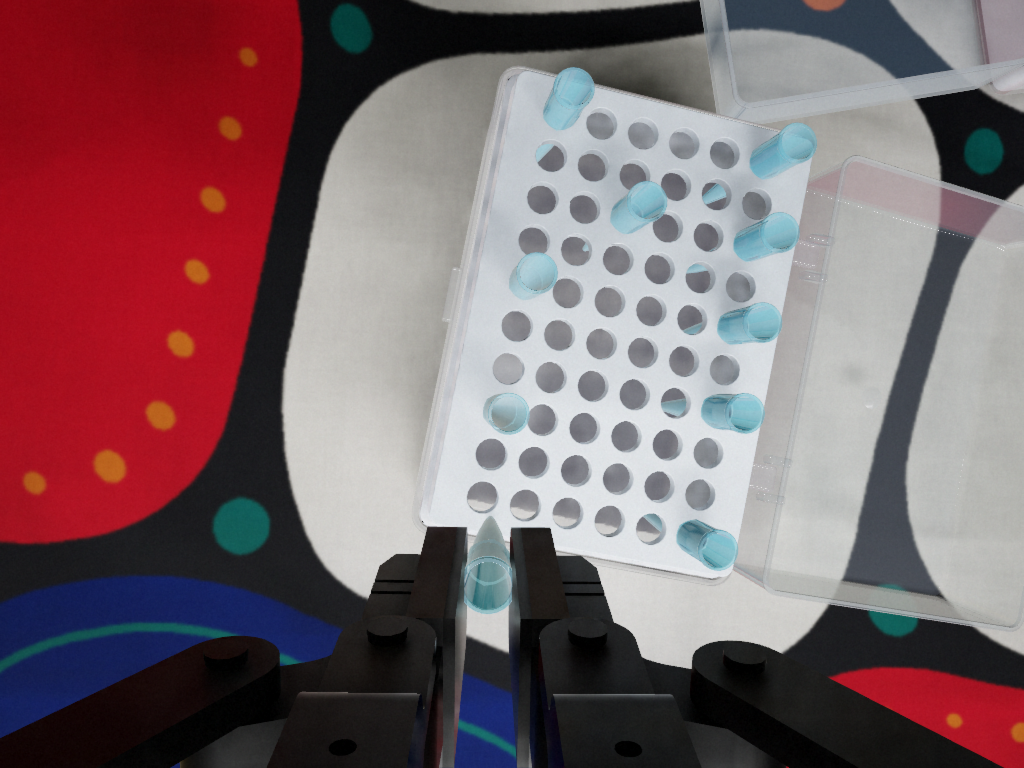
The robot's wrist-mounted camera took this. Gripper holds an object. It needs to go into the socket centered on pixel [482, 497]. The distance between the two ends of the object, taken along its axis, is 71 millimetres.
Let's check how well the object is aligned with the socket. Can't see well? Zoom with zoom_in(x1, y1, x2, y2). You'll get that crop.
zoom_in(440, 460, 570, 590)
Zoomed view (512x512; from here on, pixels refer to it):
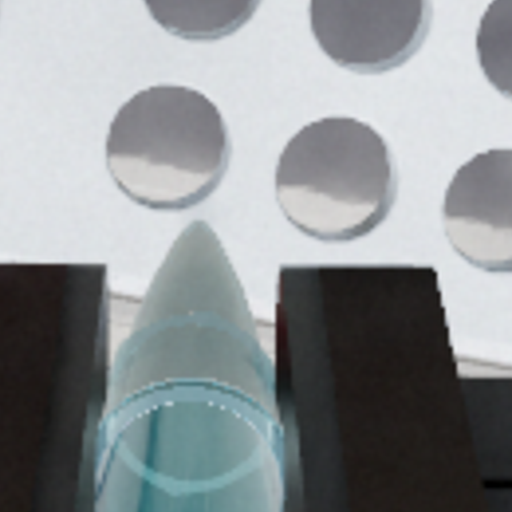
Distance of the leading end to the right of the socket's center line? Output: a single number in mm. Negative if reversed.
1.8
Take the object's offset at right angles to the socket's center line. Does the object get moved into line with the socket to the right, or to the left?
left
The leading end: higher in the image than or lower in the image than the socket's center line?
lower
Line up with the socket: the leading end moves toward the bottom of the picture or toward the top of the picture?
up
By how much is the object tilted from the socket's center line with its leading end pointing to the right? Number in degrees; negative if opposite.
6
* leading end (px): [198, 231]
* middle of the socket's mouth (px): [169, 146]
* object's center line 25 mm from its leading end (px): [195, 301]
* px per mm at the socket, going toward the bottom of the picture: 16.4
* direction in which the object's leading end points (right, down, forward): [-0.02, 0.00, 1.00]
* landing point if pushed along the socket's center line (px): [197, 230]
